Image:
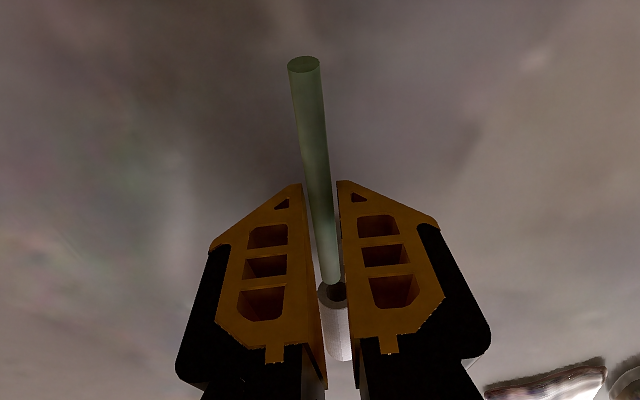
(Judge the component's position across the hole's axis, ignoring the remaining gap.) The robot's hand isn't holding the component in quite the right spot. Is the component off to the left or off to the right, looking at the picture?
It's off to the left.

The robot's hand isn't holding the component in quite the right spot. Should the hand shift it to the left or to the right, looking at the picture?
It should shift it to the right.

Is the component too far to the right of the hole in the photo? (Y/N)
N

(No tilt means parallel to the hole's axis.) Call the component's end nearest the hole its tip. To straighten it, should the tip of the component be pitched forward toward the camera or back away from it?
The tip should be pitched forward toward the camera.

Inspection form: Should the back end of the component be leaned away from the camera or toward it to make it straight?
The back end should be leaned 6° away from the camera.

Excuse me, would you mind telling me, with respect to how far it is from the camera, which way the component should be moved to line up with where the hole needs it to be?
Nearer the camera

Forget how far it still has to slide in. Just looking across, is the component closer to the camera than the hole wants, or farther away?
farther away
